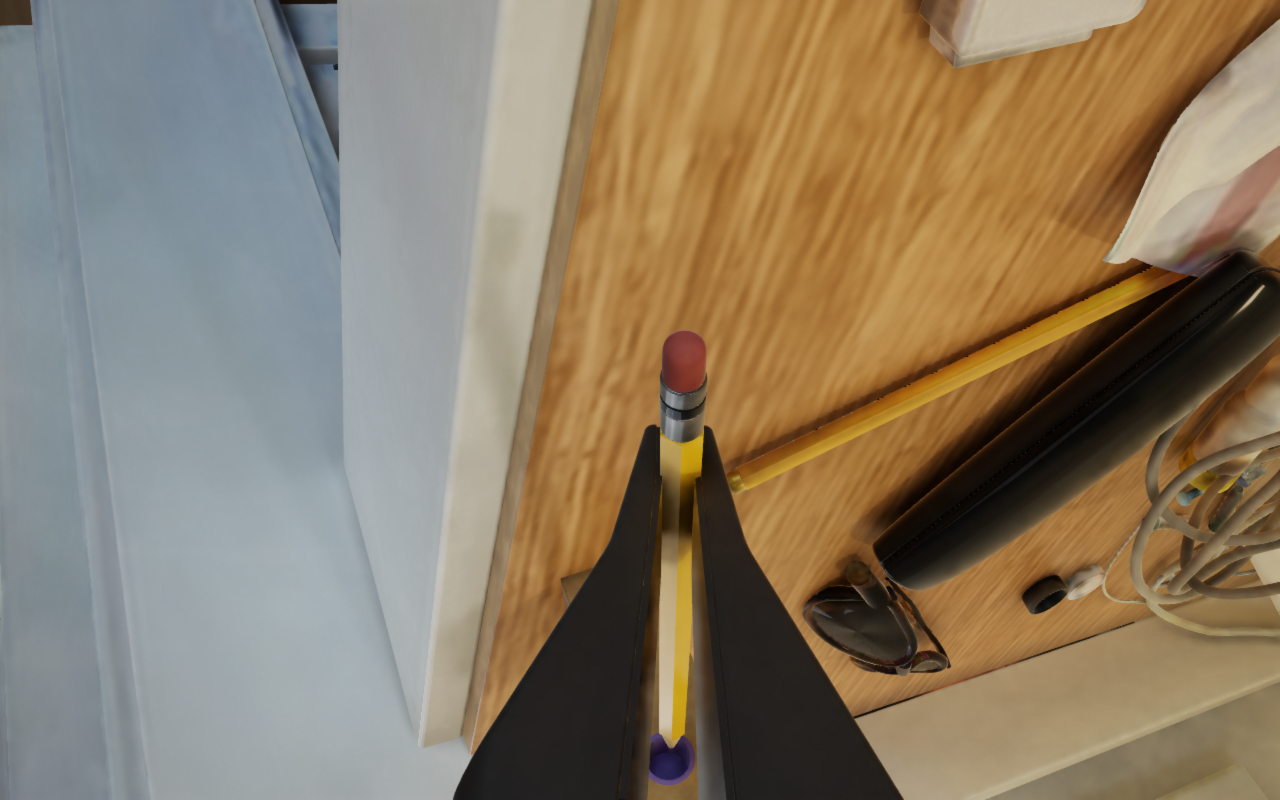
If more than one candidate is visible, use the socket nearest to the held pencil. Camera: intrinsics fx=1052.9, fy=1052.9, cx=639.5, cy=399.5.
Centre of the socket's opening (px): (668, 757)
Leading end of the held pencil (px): (671, 744)
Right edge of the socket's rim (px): (690, 758)
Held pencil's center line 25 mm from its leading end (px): (672, 713)
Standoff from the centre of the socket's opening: 3.9 mm
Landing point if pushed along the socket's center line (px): (671, 749)
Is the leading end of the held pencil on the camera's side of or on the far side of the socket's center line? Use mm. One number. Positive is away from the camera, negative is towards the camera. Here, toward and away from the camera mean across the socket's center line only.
2.3
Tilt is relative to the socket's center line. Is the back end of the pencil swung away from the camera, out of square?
No
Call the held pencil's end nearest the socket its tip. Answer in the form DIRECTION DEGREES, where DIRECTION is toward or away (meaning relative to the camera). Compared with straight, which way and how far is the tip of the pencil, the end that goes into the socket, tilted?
away 2
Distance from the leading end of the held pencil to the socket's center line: 2.5 mm
